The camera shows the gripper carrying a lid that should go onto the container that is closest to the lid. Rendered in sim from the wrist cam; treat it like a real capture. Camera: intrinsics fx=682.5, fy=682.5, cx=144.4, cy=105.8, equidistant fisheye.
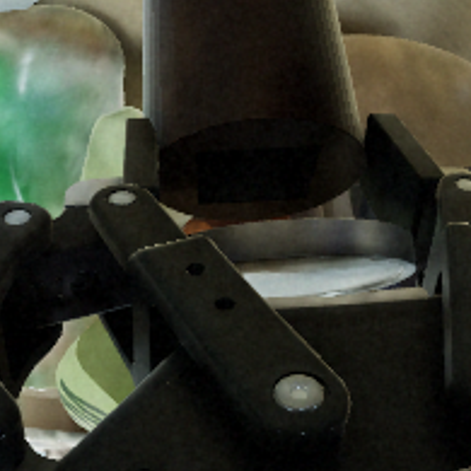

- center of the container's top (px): (256, 177)
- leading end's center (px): (282, 252)
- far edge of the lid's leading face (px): (283, 276)
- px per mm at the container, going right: 4.1

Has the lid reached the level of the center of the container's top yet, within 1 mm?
no
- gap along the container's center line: 23.4 mm
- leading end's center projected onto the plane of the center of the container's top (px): (272, 157)
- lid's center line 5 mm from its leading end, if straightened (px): (284, 274)

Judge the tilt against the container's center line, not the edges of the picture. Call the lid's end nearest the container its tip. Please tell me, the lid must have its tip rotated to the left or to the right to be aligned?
To the left.

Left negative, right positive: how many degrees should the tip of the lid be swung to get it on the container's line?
-2°

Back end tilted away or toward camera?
away

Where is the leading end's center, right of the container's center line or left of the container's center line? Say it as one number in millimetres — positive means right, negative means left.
4.3

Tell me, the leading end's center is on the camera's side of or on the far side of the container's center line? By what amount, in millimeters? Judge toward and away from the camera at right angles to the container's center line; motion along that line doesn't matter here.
camera's side, 9.3 mm
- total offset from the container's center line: 10.3 mm
